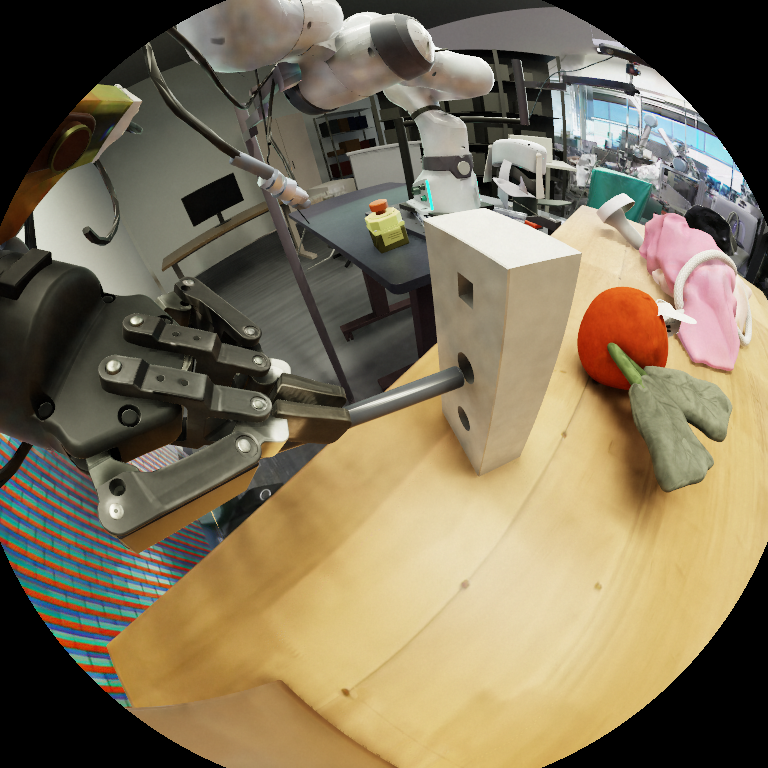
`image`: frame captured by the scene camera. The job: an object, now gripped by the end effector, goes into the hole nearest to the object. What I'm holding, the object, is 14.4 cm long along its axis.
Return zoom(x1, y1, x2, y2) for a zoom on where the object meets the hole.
zoom(380, 320, 480, 420)
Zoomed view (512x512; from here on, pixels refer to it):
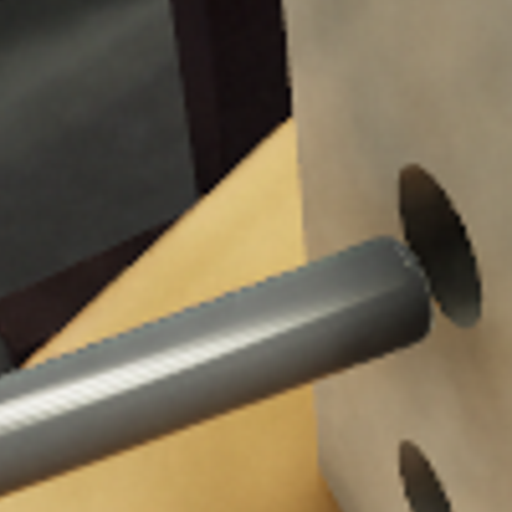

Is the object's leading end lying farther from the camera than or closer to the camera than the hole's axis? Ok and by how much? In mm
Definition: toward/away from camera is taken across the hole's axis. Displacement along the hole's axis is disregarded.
Farther, 2 mm

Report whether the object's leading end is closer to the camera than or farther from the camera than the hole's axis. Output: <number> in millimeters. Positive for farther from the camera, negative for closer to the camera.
2

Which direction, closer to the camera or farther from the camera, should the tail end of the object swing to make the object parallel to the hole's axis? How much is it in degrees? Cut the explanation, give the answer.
Closer, 5°

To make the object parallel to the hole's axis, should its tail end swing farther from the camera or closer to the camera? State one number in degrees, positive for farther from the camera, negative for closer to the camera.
-5

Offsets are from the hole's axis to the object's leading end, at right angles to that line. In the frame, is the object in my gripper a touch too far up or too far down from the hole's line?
down

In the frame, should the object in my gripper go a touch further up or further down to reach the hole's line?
up

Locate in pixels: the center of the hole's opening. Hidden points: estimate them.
(438, 247)

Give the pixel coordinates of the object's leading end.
(417, 282)

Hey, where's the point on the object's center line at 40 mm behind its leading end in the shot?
(34, 426)

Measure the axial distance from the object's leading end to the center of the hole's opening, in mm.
2 mm

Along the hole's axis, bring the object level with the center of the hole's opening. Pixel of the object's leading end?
(440, 273)

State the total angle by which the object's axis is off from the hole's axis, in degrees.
5°
